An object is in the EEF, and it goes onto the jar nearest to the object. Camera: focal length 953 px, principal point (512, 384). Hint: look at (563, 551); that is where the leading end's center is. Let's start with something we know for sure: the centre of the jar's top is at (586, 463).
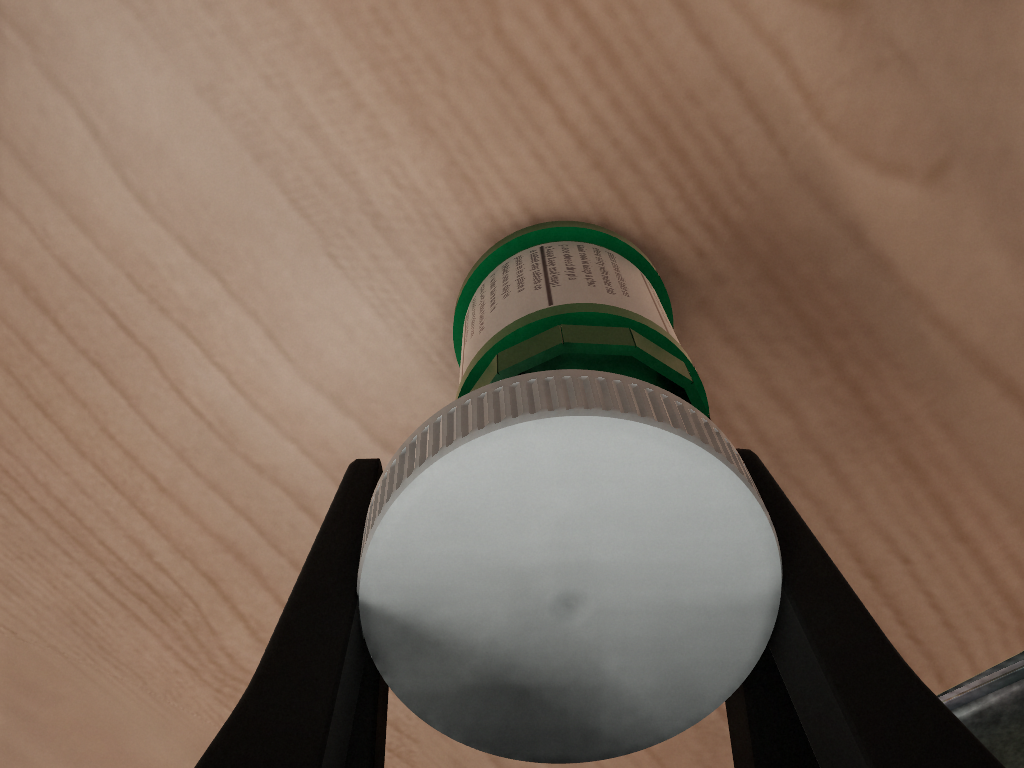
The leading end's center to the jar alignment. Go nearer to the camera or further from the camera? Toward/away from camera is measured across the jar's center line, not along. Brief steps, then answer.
Leading end at (563, 551), jar at (586, 463)
Gap along the axis ≈ 28.1 mm
Pushed straight on, it lands at (548, 426)
Its miss has a component of 42.4 px nearer to the camera
Scale that way ≈ 6.67 px/mm
Offset = 42.4 / 6.67 = 6.4 mm
Final answer: further
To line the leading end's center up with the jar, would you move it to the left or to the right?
right
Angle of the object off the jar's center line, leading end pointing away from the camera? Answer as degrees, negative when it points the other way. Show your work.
Leading end at (563, 551)
10 mm back along its center line: (572, 611)
If it were straight, that would be at (570, 613)
The difference has a component of 0.9 px nearer to the camera
At about 8.57 px/mm, that's 0.9 / 8.57 = 0.1 mm
Its tail end leans asin(0.1 / 10) = 1° that way, so its leading end points further from the camera
Final answer: 1
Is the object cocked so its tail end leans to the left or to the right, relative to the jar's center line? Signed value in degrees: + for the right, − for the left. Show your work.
Leading end at (563, 551)
10 mm back along its center line: (572, 611)
If it were straight, that would be at (570, 613)
The difference has a component of 2.2 px to the right
At about 10.65 px/mm, that's 2.2 / 10.65 = 0.2 mm
Its tail end leans asin(0.2 / 10) = 1° that way, so its leading end points to the left
Final answer: 1
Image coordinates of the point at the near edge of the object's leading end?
(534, 372)
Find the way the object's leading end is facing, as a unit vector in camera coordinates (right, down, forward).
[-0.04, -0.41, 0.91]
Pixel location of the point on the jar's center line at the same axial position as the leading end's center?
(609, 595)
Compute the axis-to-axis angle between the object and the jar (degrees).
1
